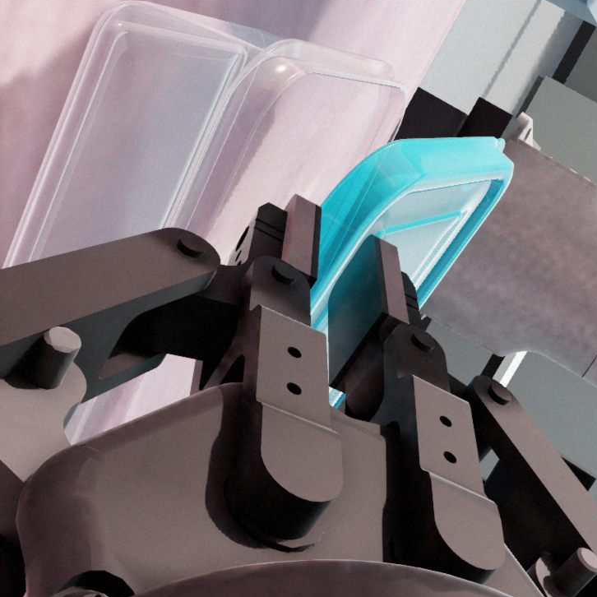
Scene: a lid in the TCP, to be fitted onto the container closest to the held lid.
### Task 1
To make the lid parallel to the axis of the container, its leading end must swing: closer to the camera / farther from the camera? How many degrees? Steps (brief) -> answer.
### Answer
If it were straight, the lid would be seen about 76° from end-on
It's seen about 75° from end-on
Its tail end leans 76 - 75 = 1° closer to the camera, so its leading end points farther from the camera
Final answer: closer, 1°
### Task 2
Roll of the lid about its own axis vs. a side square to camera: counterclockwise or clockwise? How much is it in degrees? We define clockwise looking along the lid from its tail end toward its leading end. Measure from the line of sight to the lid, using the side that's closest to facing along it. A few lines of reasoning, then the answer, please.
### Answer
Across its leading end, its midline runs from x=220, y=477 to x=452, y=137
Square to the camera, that would run from x=162, y=500 to x=477, y=159
So it's rolled about 30° counterclockwise
Final answer: counterclockwise, 30°
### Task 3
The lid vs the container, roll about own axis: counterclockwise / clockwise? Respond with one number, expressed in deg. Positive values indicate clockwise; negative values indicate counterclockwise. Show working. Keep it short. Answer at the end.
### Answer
Across its leading end, its midline runs from x=220, y=477 to x=452, y=137
Matched to the container, that would run from x=211, y=483 to x=458, y=137
So it's rolled about 4° counterclockwise
Final answer: -4
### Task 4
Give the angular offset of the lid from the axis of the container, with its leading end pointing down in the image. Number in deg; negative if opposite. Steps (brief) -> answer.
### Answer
Leading end at x=325, y=324
10 mm back along its center line: x=347, y=345
If it were straight, that would be at x=351, y=341
The difference has a component of 5.2 px down in the image
At about 3.22 px/mm, that's 5.2 / 3.22 = 1.6 mm
Its tail end leans asin(1.6 / 10) = 9° that way, so its leading end points up in the image
Final answer: -9
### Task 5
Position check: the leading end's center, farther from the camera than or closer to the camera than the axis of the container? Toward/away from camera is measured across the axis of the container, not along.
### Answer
farther
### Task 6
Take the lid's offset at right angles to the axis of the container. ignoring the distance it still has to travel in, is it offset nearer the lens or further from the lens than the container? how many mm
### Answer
further from the lens, 23.0 mm
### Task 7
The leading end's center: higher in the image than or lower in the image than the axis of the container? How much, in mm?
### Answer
lower, 0.9 mm
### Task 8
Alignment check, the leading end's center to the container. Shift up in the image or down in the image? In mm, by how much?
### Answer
up, 0.9 mm
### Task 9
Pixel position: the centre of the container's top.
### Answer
x=265, y=282
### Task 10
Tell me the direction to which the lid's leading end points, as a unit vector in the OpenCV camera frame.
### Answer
[-0.74, -0.64, 0.23]
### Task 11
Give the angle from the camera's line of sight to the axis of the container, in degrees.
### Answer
71°
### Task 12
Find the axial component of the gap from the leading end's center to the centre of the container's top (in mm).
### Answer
16.0 mm
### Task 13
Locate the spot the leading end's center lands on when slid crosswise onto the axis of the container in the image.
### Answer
x=310, y=311
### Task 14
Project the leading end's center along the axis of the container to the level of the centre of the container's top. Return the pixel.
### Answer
x=283, y=298
